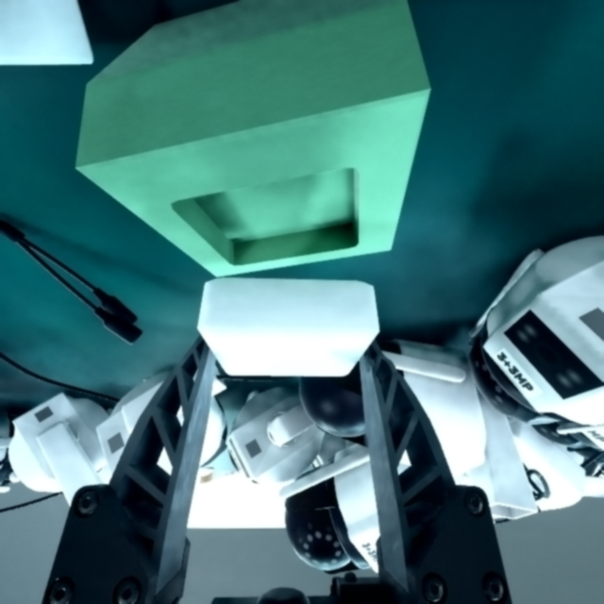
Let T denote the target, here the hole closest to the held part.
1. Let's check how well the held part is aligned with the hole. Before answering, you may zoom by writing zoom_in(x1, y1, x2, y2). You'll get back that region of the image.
zoom_in(110, 110, 420, 420)
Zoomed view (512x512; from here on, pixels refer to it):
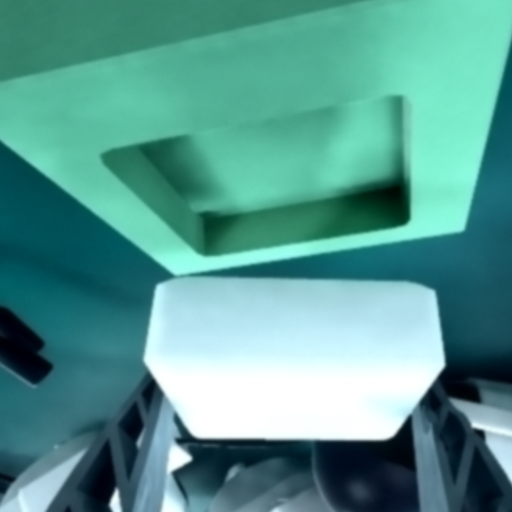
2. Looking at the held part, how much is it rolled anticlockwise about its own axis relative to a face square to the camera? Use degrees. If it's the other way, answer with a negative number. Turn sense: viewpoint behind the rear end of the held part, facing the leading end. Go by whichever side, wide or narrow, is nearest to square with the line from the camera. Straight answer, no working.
-1
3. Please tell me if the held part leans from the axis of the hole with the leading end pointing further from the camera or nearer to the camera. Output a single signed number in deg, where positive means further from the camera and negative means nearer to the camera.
+12
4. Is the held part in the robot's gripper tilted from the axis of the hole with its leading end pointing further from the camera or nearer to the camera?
further
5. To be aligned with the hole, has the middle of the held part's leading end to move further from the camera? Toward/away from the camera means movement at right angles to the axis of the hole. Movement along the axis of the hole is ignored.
no
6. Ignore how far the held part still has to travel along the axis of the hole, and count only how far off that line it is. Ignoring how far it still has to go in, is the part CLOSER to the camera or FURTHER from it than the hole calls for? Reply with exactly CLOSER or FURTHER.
FURTHER
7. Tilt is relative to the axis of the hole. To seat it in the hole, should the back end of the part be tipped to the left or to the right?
right
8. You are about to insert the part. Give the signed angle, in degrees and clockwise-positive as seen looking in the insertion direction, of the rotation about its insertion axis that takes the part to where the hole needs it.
-14°
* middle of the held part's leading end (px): (295, 329)
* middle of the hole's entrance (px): (280, 195)
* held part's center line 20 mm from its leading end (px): (294, 408)
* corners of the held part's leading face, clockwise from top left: (160, 272), (431, 279), (388, 369), (198, 366)
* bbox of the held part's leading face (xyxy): [160, 272, 431, 369]
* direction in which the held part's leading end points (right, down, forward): [-0.01, -0.88, 0.47]
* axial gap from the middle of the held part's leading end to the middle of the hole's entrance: 28.6 mm
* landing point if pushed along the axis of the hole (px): (287, 225)
